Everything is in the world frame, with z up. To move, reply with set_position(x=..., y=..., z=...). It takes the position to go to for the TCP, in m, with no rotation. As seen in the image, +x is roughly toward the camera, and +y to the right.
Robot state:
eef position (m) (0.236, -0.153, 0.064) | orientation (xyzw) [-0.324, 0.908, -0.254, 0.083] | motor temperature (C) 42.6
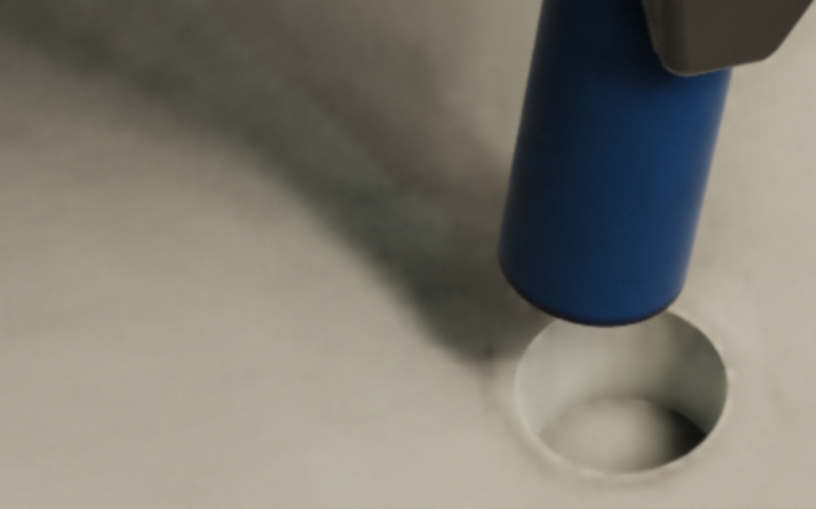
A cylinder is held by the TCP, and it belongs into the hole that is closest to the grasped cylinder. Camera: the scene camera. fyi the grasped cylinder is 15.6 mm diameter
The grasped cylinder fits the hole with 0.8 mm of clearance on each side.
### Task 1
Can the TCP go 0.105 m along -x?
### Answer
set_position(x=0.131, y=-0.153, z=0.064)
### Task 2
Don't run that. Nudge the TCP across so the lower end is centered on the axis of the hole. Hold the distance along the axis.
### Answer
set_position(x=0.239, y=-0.151, z=0.064)
